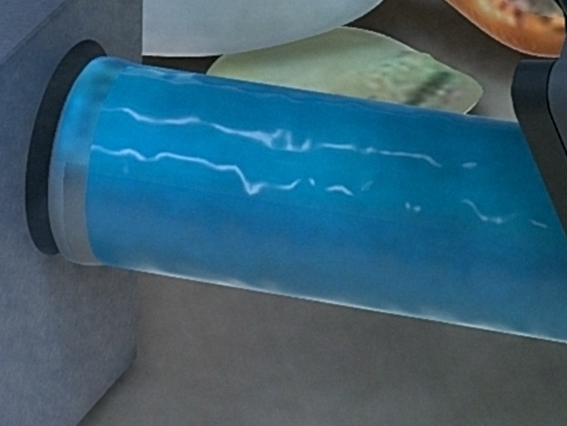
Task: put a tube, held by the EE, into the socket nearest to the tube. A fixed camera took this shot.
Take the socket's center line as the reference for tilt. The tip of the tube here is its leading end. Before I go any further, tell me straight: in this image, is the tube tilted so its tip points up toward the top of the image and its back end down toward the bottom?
No
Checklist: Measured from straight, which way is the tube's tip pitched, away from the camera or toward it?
The tip is pitched 2° toward the camera.
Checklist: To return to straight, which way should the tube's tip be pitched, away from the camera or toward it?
The tip should be pitched 2° away from the camera.
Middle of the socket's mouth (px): (70, 147)
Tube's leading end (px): (82, 158)
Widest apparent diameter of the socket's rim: 220 px
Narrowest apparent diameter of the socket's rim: 79 px
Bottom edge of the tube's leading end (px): (65, 260)
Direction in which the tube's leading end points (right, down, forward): [-0.94, -0.15, 0.32]
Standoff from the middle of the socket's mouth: 2.9 mm
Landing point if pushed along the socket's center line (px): (70, 155)
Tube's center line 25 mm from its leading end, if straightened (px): (185, 179)
